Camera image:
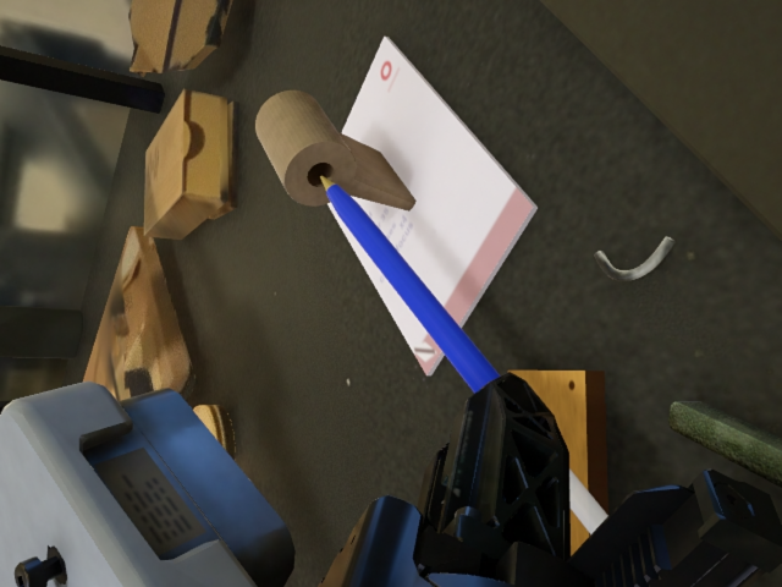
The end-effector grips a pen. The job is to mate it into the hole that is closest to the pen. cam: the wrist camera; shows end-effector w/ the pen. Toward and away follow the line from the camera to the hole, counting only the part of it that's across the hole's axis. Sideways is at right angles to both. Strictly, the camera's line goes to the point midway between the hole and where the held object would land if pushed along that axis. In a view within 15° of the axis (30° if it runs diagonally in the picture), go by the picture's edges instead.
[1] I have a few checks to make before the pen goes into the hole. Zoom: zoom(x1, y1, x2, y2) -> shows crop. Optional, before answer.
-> zoom(270, 120, 400, 250)
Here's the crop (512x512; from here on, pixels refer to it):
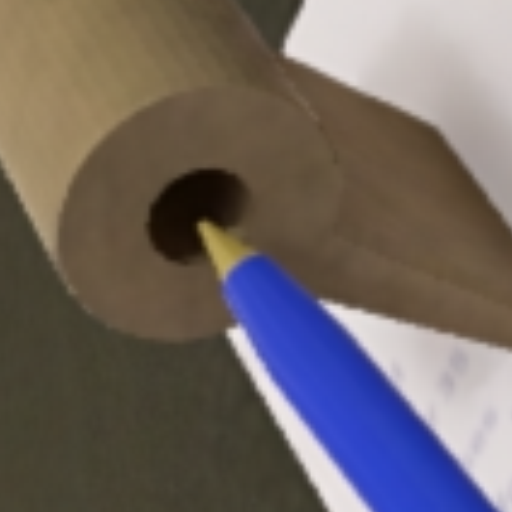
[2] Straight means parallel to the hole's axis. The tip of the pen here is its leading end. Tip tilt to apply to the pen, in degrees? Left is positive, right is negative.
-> -5°
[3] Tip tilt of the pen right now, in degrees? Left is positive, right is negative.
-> +5°
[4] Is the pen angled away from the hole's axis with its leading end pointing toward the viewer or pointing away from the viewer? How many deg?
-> 5° toward
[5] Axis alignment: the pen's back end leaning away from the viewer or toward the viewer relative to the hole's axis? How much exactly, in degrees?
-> 5° away
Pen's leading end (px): [203, 224]
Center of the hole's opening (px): [201, 217]
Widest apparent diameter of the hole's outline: 112 px
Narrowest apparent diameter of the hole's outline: 90 px
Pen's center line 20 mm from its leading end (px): [295, 340]
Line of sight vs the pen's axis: 43°
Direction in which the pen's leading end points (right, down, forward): [-0.49, -0.64, 0.59]
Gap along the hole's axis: 0.8 mm
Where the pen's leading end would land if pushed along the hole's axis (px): [200, 219]
